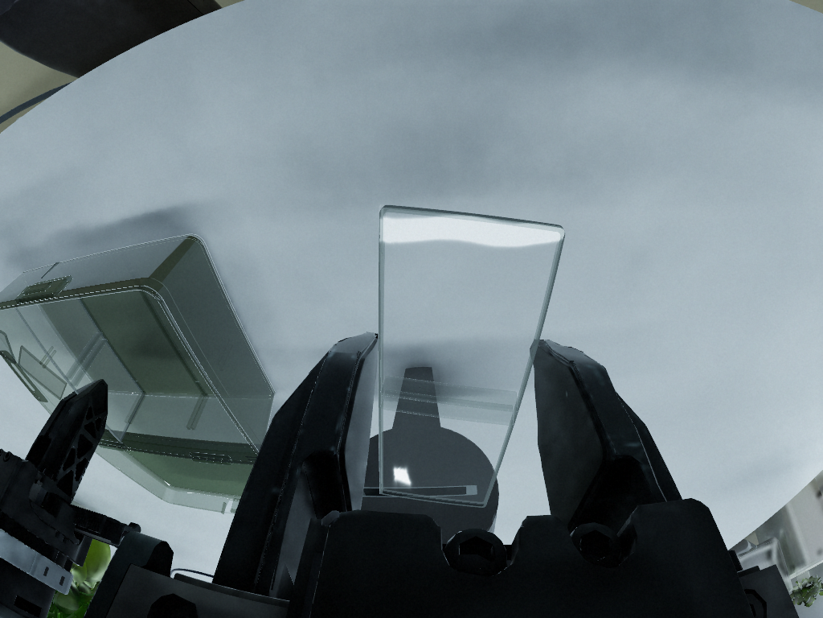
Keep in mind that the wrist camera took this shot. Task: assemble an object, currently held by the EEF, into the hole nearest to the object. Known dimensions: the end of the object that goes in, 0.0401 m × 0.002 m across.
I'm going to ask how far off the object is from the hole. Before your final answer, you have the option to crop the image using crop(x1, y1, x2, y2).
crop(190, 110, 620, 540)
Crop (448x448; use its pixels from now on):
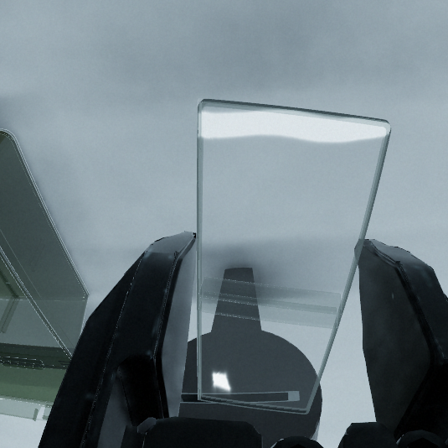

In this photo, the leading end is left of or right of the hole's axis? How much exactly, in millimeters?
right, 6.5 mm

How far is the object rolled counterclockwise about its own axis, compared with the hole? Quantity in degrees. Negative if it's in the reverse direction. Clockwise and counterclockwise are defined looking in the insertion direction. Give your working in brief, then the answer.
Across its leading end, its midline runs from (199, 398) to (306, 412)
Matched to the hole, that would run from (198, 402) to (306, 407)
So it's rolled about 6° clockwise
Answer: -6

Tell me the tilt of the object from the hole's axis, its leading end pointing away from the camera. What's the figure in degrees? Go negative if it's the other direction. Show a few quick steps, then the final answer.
Leading end at (253, 406)
50 mm back along its center line: (268, 314)
If it were straight, that would be at (239, 330)
The difference has a component of 11.5 px away from the camera
At about 2.97 px/mm, that's 11.5 / 2.97 = 3.9 mm
Its back end leans asin(3.9 / 50) = 4° that way, so its leading end points towards the camera
Answer: -4

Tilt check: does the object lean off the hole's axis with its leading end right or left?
left

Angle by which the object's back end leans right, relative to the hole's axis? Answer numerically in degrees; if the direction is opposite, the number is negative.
10

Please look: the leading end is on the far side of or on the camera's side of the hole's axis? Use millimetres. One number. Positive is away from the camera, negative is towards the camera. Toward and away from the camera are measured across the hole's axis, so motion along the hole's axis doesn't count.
-7.7

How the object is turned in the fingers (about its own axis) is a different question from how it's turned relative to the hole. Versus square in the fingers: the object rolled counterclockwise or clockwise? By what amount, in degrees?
clockwise, 5 degrees

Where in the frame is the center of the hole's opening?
(233, 398)

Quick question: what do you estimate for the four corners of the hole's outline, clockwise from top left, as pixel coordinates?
(180, 393), (288, 392), (288, 400), (179, 401)

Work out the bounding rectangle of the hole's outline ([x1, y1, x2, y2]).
[179, 392, 288, 401]

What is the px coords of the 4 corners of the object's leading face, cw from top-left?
(200, 396), (306, 410), (306, 414), (199, 400)

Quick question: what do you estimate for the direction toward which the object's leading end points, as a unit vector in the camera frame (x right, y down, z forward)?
[-0.05, 0.84, 0.54]

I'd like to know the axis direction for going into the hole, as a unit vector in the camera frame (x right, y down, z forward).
[0.12, 0.77, 0.63]

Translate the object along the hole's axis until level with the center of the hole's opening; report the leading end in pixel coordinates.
(254, 411)
